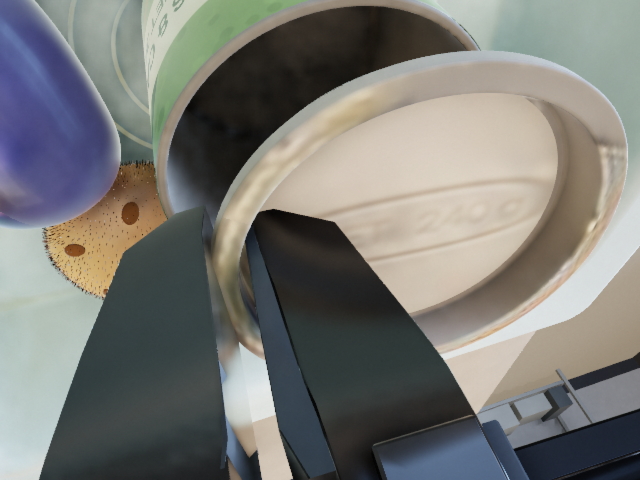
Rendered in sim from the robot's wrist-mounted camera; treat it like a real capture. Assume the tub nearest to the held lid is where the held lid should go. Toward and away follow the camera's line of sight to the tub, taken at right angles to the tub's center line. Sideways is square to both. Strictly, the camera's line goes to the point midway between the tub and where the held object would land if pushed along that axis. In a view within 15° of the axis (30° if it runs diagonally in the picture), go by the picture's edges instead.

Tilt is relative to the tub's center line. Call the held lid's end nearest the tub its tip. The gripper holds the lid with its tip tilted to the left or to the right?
The tip is tilted to the right.

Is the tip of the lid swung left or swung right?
It's swung right.

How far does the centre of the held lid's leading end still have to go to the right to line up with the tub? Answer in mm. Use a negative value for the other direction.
-6.0

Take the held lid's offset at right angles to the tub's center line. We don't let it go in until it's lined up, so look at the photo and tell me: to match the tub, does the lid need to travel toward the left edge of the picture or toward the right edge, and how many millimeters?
Toward the left edge, 6.0 mm

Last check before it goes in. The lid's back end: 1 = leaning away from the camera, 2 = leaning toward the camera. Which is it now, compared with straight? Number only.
2

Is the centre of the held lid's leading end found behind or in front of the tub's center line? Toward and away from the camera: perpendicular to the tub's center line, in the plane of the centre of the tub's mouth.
behind

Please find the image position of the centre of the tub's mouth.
(335, 173)

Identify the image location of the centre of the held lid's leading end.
(400, 222)

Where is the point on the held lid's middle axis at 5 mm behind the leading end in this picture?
(411, 242)

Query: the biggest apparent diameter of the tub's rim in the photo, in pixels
335

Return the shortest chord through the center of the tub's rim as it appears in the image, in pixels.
246

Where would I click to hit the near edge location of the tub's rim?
(255, 36)

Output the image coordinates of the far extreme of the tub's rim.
(380, 250)

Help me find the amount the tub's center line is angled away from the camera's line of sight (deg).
45

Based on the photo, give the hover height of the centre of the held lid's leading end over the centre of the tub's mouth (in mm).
13.8

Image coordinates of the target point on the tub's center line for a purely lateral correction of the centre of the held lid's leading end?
(361, 226)

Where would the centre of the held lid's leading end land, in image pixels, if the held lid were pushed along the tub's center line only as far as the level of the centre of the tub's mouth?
(371, 171)
